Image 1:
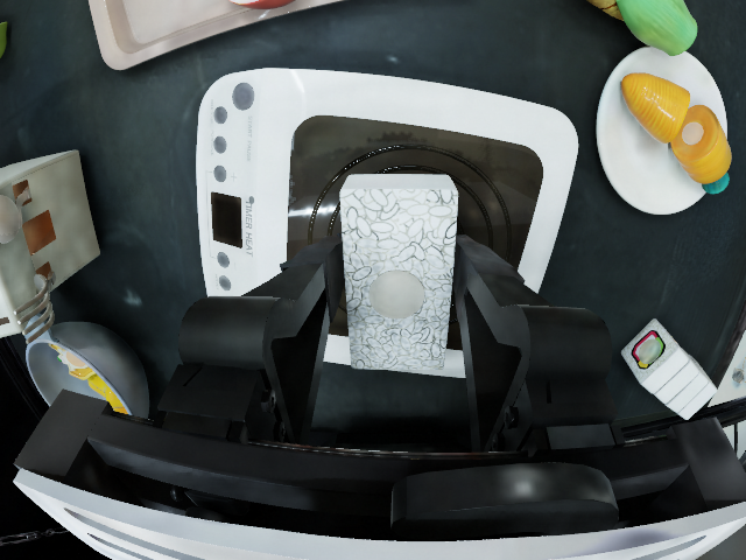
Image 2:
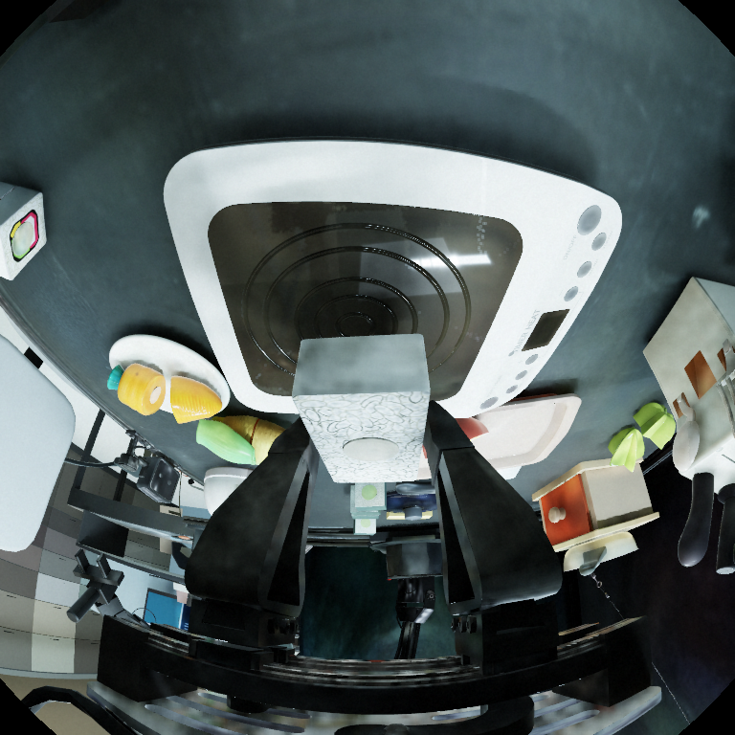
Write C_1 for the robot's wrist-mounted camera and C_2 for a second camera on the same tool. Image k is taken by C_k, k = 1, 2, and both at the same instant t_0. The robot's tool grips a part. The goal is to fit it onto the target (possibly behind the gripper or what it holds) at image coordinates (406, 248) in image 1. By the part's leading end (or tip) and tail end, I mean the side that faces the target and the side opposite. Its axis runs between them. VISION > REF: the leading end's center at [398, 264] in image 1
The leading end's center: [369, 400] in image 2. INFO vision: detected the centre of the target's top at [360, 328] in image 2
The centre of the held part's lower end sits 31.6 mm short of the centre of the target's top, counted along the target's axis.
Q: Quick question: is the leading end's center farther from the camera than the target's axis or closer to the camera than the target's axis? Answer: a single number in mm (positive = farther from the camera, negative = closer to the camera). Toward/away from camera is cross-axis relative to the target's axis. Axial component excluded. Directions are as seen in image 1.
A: -6.8
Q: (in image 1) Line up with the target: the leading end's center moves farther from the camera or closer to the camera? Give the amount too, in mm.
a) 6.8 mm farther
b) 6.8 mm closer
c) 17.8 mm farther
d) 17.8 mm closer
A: a
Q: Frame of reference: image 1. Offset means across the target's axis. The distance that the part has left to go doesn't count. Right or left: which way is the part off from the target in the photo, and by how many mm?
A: Left, 3.3 mm
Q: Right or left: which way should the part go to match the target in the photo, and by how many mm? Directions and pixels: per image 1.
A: Right, 3.3 mm
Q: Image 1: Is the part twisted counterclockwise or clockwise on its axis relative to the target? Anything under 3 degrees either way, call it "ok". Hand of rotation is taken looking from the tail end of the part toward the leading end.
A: Counterclockwise
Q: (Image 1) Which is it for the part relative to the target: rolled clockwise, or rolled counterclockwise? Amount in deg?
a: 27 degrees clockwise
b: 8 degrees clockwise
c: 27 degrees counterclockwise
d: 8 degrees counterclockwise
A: d
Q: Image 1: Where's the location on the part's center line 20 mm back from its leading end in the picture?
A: [398, 290]
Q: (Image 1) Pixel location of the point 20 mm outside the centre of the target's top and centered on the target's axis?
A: [407, 267]
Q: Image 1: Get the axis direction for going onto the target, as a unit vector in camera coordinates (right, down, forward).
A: [0.06, -0.47, 0.88]
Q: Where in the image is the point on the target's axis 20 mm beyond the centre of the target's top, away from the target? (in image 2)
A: [359, 365]
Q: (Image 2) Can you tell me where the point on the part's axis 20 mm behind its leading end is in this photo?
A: [369, 449]
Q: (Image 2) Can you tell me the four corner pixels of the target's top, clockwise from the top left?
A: [147, 160], [587, 185], [468, 419], [240, 411]
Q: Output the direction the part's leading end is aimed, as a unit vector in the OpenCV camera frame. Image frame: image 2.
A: [0.01, -0.79, 0.62]
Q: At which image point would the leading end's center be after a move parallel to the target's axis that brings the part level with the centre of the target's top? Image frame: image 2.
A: [369, 338]
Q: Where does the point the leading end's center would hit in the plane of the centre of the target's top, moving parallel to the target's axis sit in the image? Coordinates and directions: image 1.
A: [399, 234]
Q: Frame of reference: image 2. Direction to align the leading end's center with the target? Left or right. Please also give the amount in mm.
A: Left, 4.1 mm
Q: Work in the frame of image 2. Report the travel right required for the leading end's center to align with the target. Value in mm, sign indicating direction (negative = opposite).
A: -4.1
